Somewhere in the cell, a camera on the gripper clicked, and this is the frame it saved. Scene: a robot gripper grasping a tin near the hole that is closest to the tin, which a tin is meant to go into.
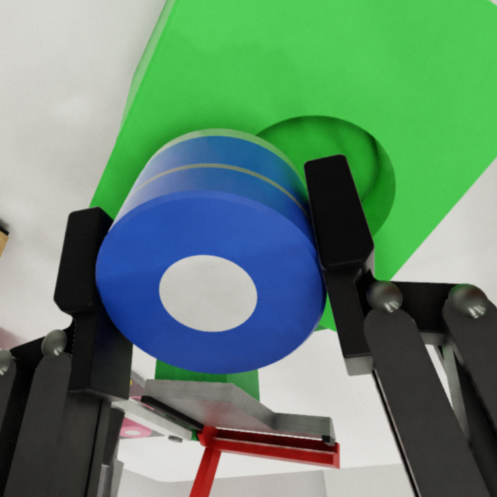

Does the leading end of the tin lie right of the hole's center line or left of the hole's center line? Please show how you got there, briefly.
Leading end at (220, 208), hole at (308, 194)
Gap along the axis ≈ 19.8 mm
Pushed straight in, it lands at (225, 169)
Its miss has a component of 81.1 px left
Scale that way ≈ 3.87 px/mm
Offset = 81.1 / 3.87 = 21.0 mm
So: left
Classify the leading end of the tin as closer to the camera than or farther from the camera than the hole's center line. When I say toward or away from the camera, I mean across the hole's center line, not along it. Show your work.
Leading end at (220, 208), hole at (308, 194)
Gap along the axis ≈ 19.8 mm
Pushed straight in, it lands at (225, 169)
Its miss has a component of 31.4 px closer to the camera
Scale that way ≈ 3.42 px/mm
Offset = 31.4 / 3.42 = 9.2 mm
So: closer
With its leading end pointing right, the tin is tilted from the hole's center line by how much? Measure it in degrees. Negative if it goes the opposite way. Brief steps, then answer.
Leading end at (220, 208)
20 mm back along its center line: (211, 267)
If it were straight, that would be at (213, 266)
The difference has a component of 2.4 px left
At about 5.6 px/mm, that's 2.4 / 5.6 = 0.4 mm
Its tail end leans asin(0.4 / 20) = 1° that way, so its leading end points right
So: 1
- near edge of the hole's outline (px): (305, 115)
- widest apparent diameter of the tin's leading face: 172 px
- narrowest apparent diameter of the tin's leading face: 148 px
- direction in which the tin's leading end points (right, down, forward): [0.11, -0.42, 0.90]
